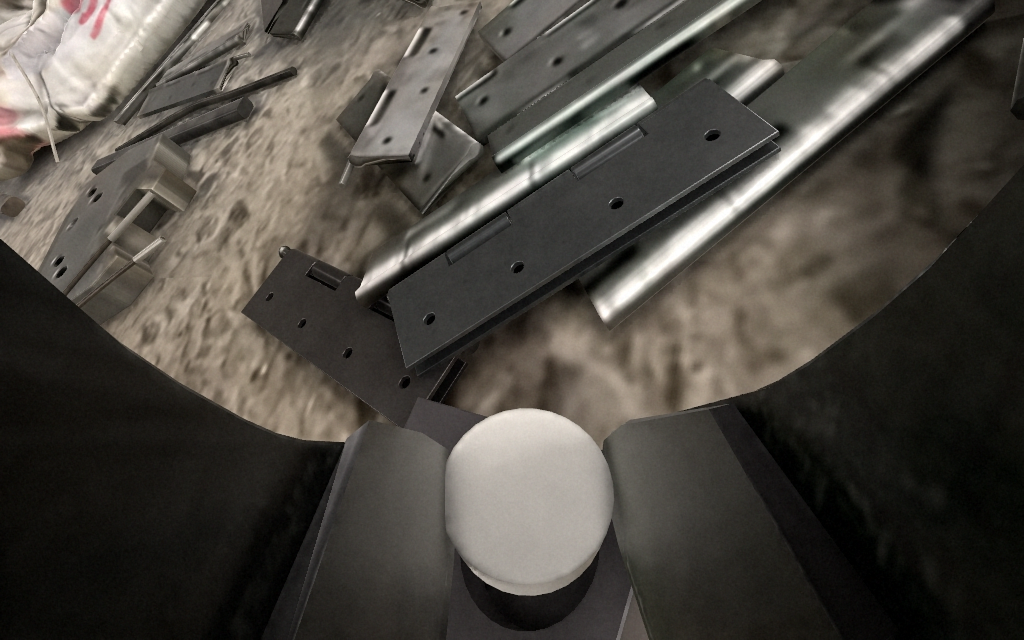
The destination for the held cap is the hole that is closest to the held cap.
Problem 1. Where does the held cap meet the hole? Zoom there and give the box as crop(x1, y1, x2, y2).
crop(340, 300, 680, 640)
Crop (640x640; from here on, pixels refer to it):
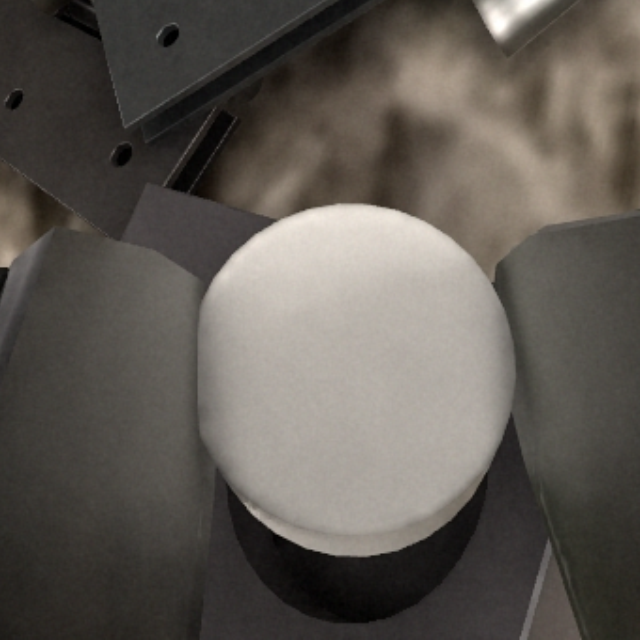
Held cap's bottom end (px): (353, 395)
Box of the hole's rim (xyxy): [227, 311, 489, 623]
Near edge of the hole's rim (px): (480, 515)
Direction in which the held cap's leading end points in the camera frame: [0.04, 0.55, 0.83]
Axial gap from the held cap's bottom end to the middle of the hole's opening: 12.4 mm
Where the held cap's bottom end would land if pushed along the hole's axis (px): (401, 418)
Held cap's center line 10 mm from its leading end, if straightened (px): (307, 372)
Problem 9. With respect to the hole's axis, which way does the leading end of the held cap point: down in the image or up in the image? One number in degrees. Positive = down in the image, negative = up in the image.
11
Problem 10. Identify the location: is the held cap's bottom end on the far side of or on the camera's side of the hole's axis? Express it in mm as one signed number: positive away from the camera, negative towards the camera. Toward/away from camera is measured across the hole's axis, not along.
-4.3
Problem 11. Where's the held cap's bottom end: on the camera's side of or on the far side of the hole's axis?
Camera's side
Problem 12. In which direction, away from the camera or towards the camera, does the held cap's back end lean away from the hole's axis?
Towards
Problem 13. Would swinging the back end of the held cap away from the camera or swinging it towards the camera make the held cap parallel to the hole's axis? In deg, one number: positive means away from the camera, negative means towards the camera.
22
